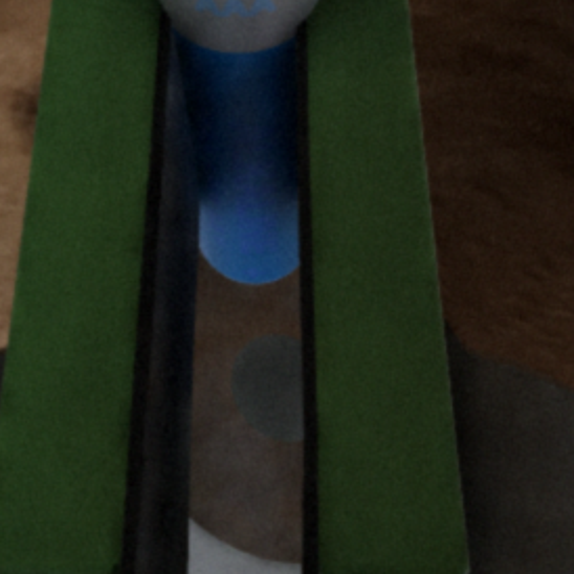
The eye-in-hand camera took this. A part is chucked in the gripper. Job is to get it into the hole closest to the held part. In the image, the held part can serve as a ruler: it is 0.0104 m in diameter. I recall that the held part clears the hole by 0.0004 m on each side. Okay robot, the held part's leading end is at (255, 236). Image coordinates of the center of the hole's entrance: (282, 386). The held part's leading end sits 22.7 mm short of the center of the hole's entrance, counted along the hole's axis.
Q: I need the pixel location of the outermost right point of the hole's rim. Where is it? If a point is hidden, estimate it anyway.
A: (333, 390)
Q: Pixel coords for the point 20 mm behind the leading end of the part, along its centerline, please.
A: (248, 115)
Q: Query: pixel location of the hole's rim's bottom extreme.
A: (285, 441)
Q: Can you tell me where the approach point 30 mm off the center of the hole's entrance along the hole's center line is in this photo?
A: (390, 257)
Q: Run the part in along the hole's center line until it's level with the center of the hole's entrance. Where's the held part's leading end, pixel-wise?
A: (195, 335)
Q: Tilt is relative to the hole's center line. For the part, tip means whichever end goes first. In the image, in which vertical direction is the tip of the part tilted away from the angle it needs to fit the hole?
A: Up
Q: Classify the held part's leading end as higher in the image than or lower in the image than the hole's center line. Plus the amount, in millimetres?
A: 4 mm higher
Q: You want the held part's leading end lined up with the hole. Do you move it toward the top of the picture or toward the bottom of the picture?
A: Down
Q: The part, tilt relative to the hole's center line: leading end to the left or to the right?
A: Right
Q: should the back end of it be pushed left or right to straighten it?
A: right
